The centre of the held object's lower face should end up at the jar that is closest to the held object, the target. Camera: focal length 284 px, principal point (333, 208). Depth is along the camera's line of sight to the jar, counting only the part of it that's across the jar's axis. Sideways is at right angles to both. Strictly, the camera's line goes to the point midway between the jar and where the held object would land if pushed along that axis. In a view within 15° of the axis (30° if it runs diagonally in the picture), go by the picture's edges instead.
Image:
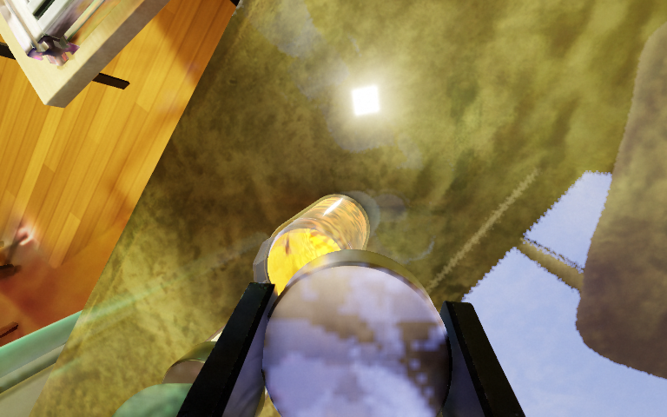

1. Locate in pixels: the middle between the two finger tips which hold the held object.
(353, 310)

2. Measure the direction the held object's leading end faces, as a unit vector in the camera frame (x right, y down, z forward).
[0.13, 0.00, 0.99]

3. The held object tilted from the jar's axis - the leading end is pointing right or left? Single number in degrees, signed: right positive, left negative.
-1

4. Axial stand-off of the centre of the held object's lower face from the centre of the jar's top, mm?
27 mm

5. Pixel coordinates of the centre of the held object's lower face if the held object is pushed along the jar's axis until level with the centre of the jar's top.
(365, 291)

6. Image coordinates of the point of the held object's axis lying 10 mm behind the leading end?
(351, 352)

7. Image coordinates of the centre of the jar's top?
(299, 279)

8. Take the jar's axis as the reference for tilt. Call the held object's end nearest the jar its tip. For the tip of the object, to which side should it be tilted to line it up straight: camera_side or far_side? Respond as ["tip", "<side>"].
["tip", "camera_side"]

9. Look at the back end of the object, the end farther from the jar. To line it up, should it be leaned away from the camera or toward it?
Away

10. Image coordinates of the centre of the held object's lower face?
(353, 333)

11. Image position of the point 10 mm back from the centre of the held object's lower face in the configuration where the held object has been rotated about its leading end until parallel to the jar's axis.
(347, 357)

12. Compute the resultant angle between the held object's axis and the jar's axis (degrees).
10°
